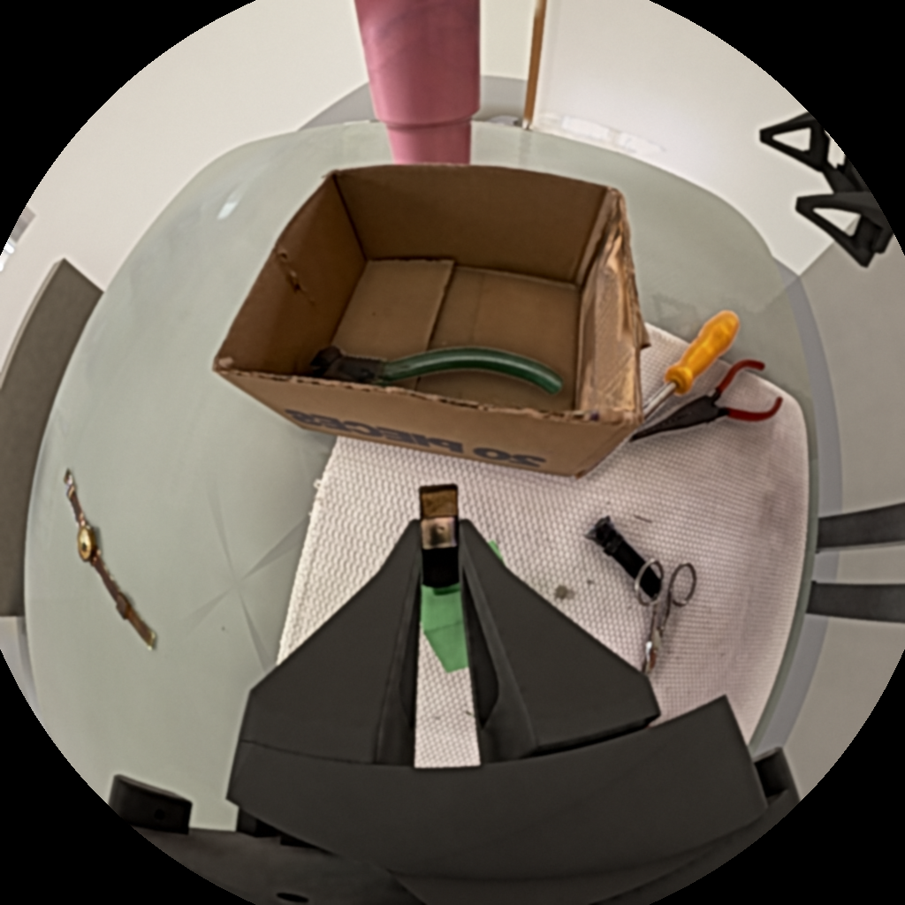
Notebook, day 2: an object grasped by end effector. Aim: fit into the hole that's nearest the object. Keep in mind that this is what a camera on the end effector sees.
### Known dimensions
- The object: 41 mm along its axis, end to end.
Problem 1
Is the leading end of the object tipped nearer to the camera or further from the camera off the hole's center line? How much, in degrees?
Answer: 4.7 degrees further
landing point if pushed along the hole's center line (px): (446, 596)
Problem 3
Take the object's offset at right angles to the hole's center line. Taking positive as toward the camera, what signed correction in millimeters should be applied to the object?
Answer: -3.7 mm
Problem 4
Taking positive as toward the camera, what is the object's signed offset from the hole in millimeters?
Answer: +3.7 mm
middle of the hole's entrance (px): (460, 583)
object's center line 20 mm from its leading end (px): (440, 542)
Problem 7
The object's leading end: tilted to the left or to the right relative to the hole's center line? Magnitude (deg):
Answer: 14.2 degrees left
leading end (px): (442, 585)
